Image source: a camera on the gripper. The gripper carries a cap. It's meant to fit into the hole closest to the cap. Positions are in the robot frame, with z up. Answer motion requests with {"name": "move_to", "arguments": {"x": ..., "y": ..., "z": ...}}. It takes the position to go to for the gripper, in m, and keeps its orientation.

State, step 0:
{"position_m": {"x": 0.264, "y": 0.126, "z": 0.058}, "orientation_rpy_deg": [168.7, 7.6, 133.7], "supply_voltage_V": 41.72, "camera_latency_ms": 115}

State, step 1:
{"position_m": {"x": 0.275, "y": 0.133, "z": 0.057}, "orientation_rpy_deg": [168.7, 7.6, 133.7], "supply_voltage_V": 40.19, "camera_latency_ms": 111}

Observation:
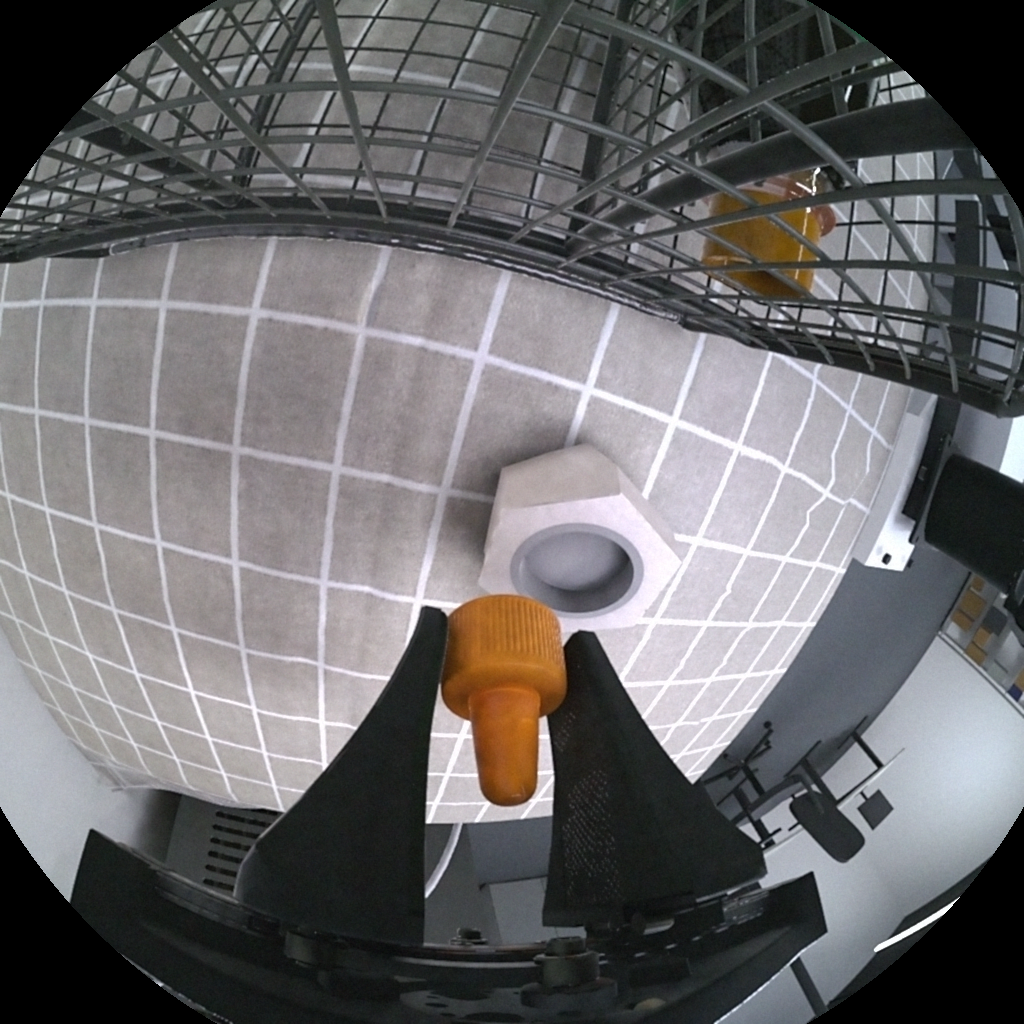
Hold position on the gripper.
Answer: {"name": "move_to", "arguments": {"x": 0.275, "y": 0.133, "z": 0.057}}
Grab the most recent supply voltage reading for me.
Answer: 40.19 V
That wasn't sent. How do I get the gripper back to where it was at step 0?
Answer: {"name": "move_to", "arguments": {"x": 0.264, "y": 0.126, "z": 0.058}}
